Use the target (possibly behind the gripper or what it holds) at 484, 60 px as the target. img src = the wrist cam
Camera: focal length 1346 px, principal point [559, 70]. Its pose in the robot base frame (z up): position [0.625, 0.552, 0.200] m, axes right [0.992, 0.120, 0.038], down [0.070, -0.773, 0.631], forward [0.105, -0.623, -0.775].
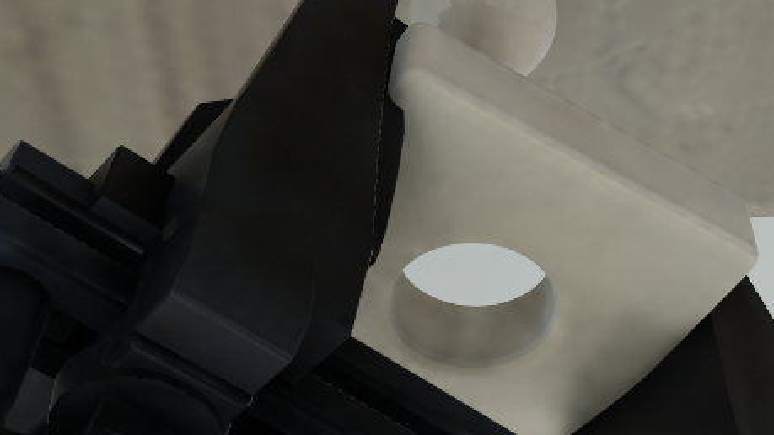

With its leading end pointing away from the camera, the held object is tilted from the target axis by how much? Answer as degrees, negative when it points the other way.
+5
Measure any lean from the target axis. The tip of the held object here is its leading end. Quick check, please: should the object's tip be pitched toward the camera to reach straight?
Yes
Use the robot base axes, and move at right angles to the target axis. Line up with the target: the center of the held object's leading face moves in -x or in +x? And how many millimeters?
+x, 0.5 mm
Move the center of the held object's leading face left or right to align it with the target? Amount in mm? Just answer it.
right, 0.5 mm
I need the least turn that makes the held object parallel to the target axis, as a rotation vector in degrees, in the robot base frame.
[5, 1, 0]
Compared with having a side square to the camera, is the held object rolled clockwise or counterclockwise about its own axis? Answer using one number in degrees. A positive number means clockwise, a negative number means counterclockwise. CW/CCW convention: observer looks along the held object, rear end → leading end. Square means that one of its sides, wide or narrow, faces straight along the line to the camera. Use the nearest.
+30
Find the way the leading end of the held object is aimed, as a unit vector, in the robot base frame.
[0.02, -0.08, -1.00]
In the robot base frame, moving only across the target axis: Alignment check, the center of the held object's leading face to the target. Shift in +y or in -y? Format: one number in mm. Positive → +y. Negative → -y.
0.0
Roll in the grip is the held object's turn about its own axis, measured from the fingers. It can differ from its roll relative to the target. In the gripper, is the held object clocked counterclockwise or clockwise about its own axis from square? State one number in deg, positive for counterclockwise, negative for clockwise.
+9
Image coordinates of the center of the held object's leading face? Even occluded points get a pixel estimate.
[477, 246]
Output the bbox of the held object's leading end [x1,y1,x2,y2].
[211, 10, 756, 433]
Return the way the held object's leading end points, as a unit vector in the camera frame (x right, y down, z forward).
[-0.03, -0.56, 0.83]
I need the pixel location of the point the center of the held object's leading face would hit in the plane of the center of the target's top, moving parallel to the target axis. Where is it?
[480, 60]
